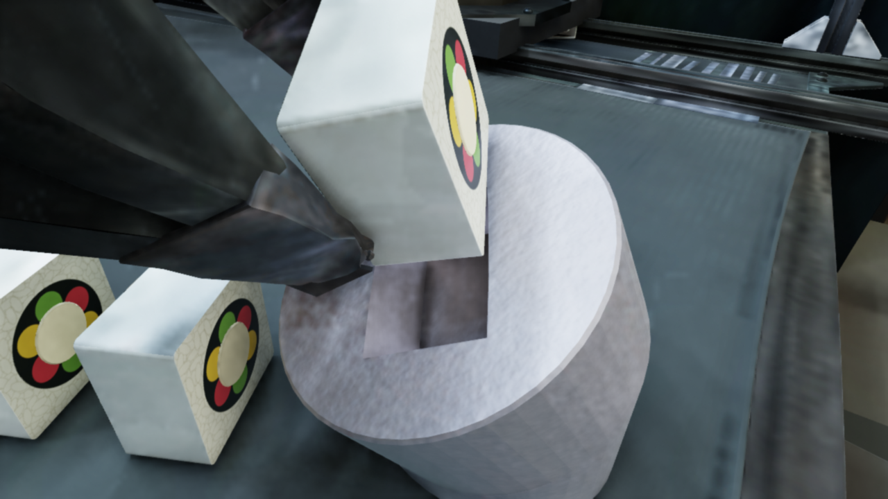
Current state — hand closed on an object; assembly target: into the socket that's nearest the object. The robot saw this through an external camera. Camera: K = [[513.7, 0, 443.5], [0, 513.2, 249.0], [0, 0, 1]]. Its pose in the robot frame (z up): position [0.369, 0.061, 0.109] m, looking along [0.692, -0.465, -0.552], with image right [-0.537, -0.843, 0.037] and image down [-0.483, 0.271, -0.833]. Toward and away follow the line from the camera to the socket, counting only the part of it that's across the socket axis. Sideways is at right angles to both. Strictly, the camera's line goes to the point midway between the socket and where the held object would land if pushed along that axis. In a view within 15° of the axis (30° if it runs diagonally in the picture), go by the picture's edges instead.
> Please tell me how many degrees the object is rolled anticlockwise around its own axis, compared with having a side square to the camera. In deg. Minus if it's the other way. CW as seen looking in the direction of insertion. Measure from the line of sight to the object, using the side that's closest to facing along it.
-22

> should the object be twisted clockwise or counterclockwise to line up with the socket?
counterclockwise

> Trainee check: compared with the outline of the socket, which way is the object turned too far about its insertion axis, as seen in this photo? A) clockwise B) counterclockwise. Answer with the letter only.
A

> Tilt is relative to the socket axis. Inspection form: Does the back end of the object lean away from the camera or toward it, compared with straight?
The back end leans 6° toward the camera.

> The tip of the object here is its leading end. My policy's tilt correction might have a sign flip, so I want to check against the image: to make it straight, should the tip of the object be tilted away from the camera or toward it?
The tip should be tilted toward the camera.

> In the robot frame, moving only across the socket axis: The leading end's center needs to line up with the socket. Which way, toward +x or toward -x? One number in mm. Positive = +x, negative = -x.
-8

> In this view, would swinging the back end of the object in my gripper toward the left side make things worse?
No

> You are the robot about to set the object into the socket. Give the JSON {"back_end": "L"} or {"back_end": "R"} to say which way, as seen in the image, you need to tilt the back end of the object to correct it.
{"back_end": "L"}

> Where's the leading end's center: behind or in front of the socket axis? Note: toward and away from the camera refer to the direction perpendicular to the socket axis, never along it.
Behind

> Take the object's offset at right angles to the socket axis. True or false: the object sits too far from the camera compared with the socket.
True

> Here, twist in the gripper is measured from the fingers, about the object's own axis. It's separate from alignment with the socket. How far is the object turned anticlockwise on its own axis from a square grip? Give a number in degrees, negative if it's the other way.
-1

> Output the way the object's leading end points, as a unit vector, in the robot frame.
[0.13, -0.44, -0.89]

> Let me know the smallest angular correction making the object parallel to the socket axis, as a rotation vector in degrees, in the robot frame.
[-6, 6, -4]
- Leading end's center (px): (436, 187)
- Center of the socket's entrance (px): (429, 254)
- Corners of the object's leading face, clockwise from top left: (399, 132), (488, 117), (483, 259), (375, 269)
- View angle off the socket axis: 45°
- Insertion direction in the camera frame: [0.42, 0.56, 0.72]
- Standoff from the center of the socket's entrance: 5 mm
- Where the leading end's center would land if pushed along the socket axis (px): (446, 202)
